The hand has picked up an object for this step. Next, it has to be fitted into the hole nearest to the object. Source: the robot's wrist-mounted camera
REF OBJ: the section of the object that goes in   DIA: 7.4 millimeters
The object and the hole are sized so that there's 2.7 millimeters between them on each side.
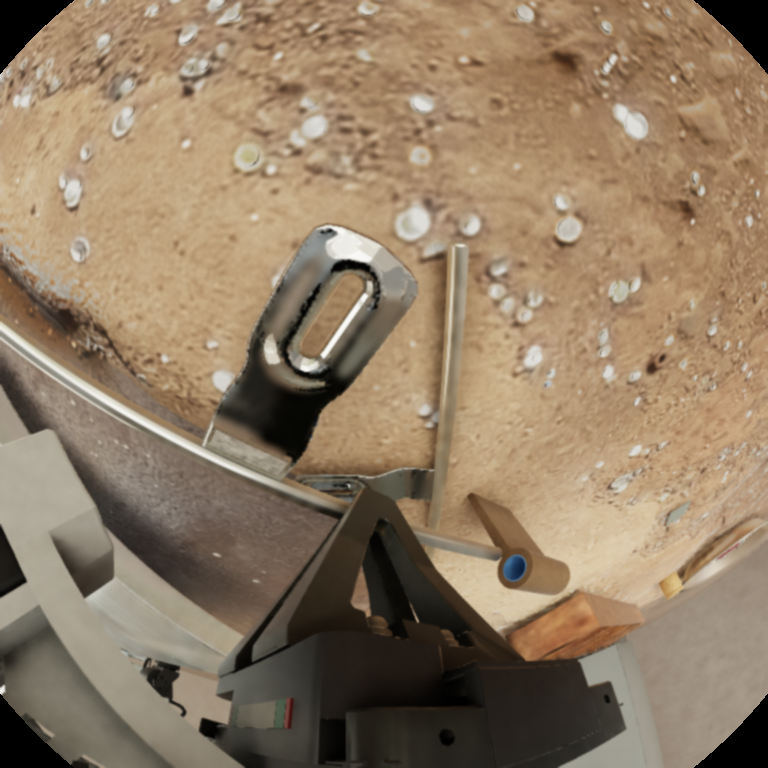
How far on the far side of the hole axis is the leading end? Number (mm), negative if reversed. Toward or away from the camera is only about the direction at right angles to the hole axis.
8.8
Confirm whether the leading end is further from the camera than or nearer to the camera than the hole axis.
Further
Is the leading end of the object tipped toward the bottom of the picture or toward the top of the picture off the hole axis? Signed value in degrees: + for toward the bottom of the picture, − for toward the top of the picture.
-3
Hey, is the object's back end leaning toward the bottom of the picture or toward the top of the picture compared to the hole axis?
Down
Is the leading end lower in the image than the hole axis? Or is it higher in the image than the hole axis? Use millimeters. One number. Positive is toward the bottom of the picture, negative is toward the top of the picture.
-4.3
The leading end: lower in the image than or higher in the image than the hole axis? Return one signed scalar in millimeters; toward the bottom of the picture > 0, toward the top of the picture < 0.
-4.3
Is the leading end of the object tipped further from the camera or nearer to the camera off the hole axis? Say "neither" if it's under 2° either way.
neither
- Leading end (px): (497, 554)
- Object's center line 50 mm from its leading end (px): (424, 536)
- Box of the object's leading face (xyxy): [492, 547, 503, 561]
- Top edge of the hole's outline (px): (518, 556)
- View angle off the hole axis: 35°
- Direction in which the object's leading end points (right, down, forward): [0.81, 0.45, 0.37]
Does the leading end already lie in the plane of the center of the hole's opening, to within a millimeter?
No
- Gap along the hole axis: 6.3 mm
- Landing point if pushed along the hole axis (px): (504, 556)
